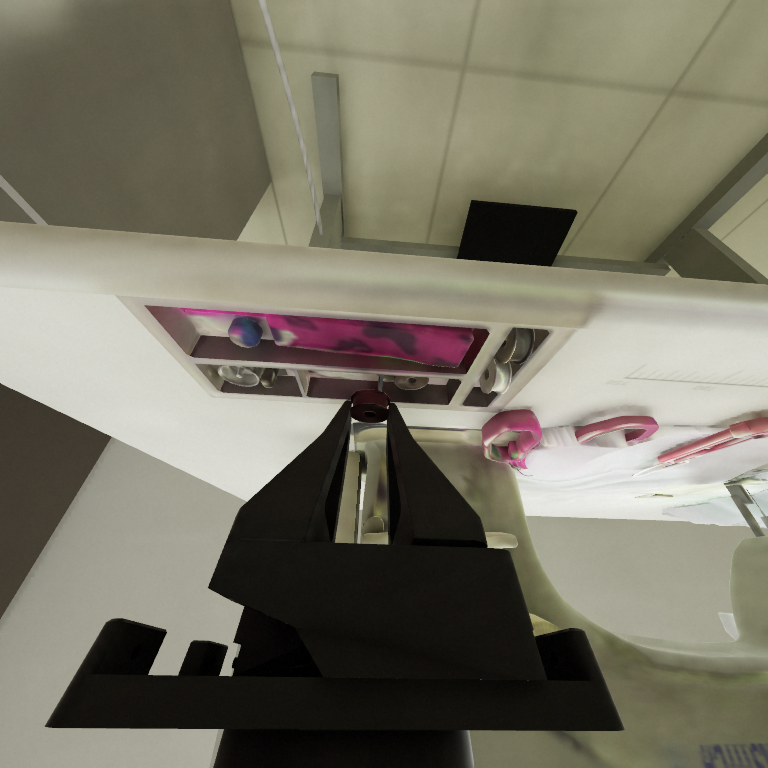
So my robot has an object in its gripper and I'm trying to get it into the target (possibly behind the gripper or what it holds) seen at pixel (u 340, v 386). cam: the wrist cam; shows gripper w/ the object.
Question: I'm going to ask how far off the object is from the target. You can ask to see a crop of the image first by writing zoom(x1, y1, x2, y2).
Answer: zoom(230, 230, 480, 480)
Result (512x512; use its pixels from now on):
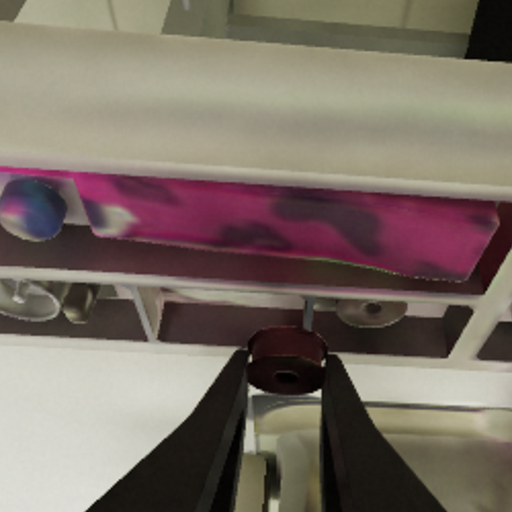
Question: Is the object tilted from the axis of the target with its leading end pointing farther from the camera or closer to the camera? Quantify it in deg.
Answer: 1 degree farther
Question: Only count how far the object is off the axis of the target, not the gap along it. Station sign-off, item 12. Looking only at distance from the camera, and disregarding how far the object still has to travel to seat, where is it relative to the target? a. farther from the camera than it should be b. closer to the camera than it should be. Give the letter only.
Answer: b
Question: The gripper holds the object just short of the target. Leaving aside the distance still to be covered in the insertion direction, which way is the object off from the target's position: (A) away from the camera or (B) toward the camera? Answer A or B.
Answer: B
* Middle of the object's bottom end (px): [288, 347]
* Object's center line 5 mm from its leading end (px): [286, 365]
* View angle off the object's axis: 60 degrees
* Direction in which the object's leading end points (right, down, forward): [0.04, -0.83, 0.56]
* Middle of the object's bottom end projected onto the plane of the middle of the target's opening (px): [290, 305]
